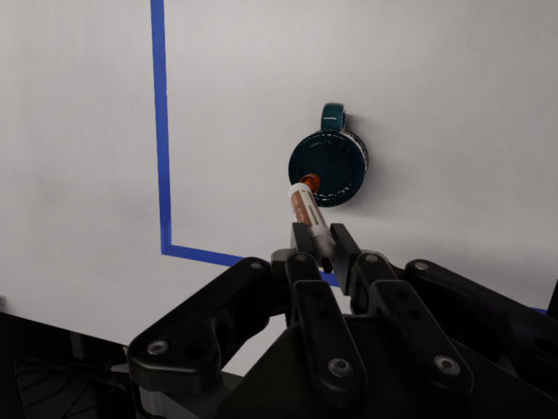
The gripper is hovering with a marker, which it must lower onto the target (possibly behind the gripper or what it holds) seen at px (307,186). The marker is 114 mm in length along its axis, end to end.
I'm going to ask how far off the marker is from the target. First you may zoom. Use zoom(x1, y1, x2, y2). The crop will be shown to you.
zoom(250, 150, 350, 250)
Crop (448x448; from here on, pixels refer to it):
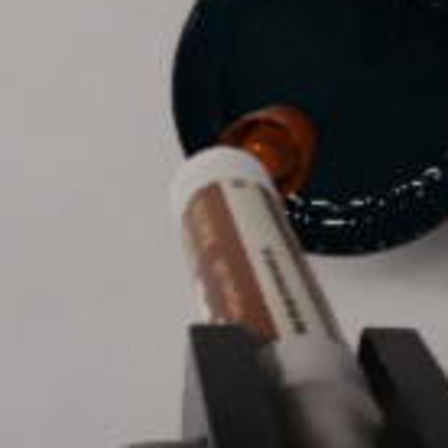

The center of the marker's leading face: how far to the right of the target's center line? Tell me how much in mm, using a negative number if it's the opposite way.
-2

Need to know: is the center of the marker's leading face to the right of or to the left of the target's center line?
Left

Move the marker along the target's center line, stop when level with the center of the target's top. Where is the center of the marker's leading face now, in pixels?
[247, 166]

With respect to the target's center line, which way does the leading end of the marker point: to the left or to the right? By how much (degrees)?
Left, 18.1 degrees

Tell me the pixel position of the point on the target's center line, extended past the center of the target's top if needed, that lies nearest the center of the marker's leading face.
[231, 193]

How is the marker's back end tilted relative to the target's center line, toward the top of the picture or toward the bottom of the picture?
Down

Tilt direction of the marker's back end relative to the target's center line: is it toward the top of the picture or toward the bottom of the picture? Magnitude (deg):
Down, 5.6 degrees

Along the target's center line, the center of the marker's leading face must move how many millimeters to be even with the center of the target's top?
Hard to tell from nearly end-on: about 4 to 32 mm. A side view would settle it.

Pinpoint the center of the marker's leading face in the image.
[220, 195]

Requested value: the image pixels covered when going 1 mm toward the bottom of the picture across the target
5.1

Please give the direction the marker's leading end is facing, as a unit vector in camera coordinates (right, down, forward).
[-0.06, -0.36, 0.93]

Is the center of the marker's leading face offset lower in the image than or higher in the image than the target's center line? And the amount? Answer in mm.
0 mm

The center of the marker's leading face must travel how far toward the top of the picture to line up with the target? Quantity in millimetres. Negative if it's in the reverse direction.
0
